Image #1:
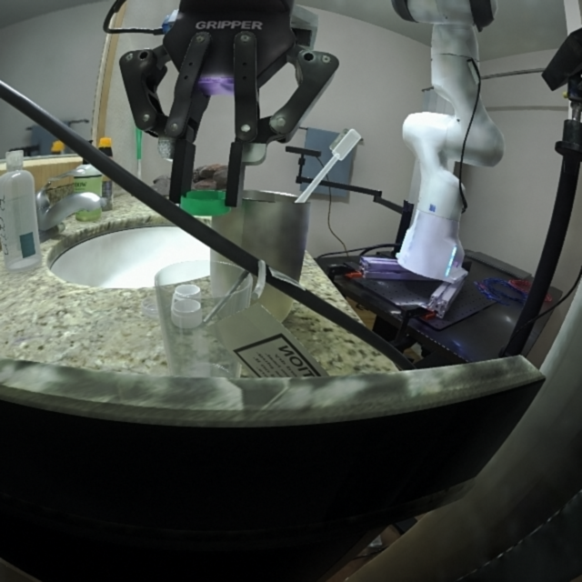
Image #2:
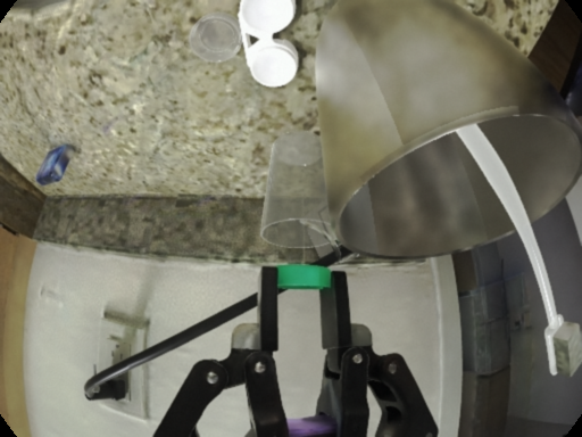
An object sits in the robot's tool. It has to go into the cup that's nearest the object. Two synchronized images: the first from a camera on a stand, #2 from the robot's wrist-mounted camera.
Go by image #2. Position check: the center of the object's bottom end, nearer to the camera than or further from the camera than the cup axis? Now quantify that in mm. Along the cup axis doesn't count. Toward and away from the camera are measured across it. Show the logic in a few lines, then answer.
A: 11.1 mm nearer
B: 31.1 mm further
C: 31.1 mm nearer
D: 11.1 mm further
Image #2: leading end at (300, 269), cup at (300, 235)
Image #1: leading end at (205, 210), cup at (203, 276)
Let g be the gap along the axis, d the offset away from image #2's camera, and s the offset to the right in image #2
s ≈ 0.3 mm
In image #2 it looks 16.7 mm out along the axis: 0.93 g + 0.36 d = 16.7
In image #1 it looks 39.4 mm out along the axis: 0.93 g - 0.37 d + 0.01 s = 39.4
Solving: g = 30.0 mm, d = -31.1 mm
Final answer: C

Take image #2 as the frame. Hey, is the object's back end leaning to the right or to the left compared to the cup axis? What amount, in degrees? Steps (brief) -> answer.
Leading end at (300, 269)
10 mm back along its center line: (300, 288)
If it were straight, that would be at (300, 288)
The difference has a component of 0.7 px to the left
At about 2.03 px/mm, that's 0.7 / 2.03 = 0.3 mm
Its back end leans asin(0.3 / 10) = 2° that way, so its leading end points to the right
Final answer: 2 deg left

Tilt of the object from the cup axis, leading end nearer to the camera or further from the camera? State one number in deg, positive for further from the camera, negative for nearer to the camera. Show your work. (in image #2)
If it were straight, the object would be seen about 77° from end-on
It's seen about 82° from end-on
Its back end leans 82 - 77 = 5° further from the camera, so its leading end points nearer to the camera
Final answer: -5
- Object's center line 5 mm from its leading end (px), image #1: (205, 201)
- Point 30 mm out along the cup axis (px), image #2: (300, 280)
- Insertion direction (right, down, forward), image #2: [0.01, -0.90, 0.43]
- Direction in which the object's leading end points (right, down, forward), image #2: [0.04, -0.94, 0.35]
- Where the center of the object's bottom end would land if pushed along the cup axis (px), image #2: (300, 215)
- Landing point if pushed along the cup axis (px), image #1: (203, 257)
